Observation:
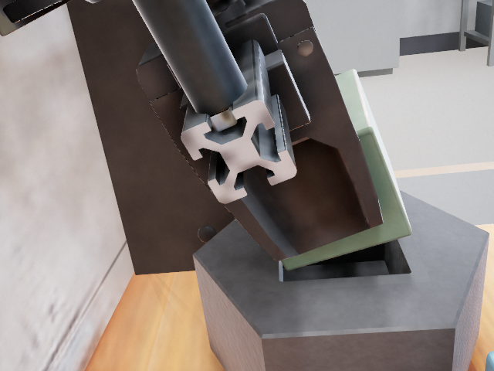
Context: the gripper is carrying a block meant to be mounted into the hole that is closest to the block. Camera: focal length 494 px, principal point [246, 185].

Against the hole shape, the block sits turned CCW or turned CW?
CW
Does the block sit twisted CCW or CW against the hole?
It sits twisted 4° CW.
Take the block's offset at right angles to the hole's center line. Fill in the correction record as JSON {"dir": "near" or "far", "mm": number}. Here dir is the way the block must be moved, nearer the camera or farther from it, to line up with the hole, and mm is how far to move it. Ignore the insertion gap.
{"dir": "far", "mm": 2.0}
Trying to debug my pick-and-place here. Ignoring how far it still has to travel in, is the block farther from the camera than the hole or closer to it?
Closer
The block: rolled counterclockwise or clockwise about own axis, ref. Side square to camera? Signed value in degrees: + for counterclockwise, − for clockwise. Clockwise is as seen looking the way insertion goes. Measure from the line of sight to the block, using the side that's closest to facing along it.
-11
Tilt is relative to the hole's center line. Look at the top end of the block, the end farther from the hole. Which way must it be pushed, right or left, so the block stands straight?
Right
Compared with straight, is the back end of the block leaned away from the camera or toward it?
Toward the camera
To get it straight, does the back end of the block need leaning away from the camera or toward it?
Away from the camera
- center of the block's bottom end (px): [341, 214]
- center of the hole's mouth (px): [337, 242]
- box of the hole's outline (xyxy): [277, 209, 412, 282]
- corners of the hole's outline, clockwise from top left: [277, 217], [384, 209], [412, 273], [279, 282]
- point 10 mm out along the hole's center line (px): [335, 207]
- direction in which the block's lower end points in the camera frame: [0.43, 0.75, 0.50]
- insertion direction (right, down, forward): [0.11, 0.90, 0.42]
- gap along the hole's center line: 0.93 cm
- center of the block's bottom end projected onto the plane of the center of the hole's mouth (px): [343, 246]
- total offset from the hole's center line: 0.25 cm
